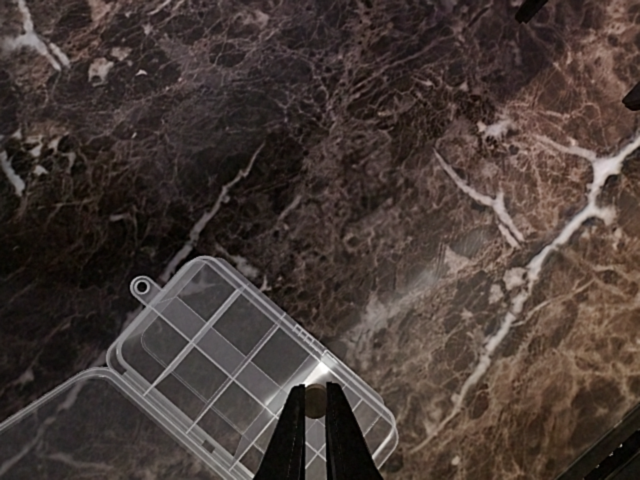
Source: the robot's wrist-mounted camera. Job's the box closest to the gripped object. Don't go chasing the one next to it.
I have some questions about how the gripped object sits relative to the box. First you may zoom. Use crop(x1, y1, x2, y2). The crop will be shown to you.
crop(180, 200, 460, 480)
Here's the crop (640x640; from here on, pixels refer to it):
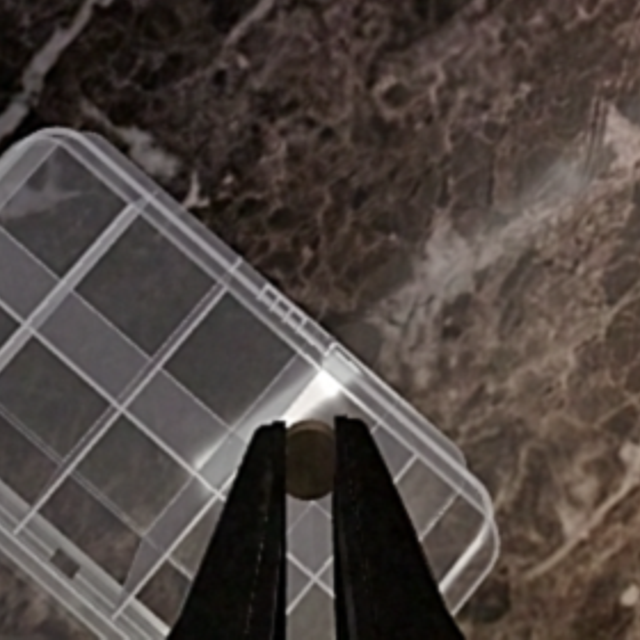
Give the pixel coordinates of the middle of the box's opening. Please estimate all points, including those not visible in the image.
(222, 389)
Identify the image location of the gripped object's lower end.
(308, 448)
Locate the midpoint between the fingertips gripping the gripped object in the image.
(308, 452)
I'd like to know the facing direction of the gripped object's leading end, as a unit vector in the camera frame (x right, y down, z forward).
[-0.03, 0.04, 1.00]
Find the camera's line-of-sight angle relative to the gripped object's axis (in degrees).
33 degrees
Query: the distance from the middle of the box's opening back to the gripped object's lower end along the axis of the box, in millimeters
9.0 mm
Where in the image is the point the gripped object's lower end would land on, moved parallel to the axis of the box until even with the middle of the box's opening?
(308, 417)
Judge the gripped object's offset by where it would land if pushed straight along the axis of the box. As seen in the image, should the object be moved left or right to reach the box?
Left
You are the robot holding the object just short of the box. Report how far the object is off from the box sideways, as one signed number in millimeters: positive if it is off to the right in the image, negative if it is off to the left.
+17.5 mm
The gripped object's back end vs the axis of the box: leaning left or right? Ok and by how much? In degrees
0 degrees
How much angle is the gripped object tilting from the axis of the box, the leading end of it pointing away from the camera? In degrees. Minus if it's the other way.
0
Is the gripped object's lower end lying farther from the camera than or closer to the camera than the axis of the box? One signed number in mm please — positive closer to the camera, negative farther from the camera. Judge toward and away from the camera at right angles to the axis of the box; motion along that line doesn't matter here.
-3.4
